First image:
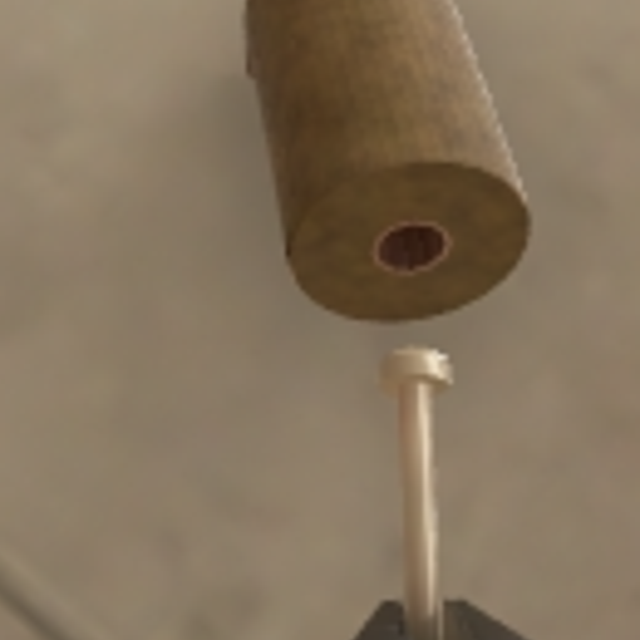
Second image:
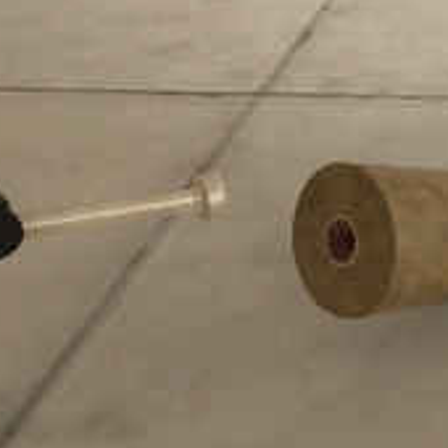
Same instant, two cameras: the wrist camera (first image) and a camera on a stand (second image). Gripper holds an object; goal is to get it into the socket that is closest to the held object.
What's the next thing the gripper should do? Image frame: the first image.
Tilt the object's rear end 9.9° right and 12.7° to the near side, pivoting on its leading end. Move the object 3.0 mm right and 8.0 mm to the far side. Then push it straight in.
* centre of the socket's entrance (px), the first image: (411, 247)
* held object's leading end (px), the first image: (412, 357)
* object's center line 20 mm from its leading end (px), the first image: (419, 530)
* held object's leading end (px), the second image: (222, 195)
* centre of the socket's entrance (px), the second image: (340, 241)
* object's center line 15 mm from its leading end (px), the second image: (122, 210)
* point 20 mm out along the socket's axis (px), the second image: (245, 244)
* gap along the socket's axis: 22.9 mm
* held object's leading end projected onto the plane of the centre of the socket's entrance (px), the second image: (335, 198)
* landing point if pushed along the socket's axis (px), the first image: (377, 212)
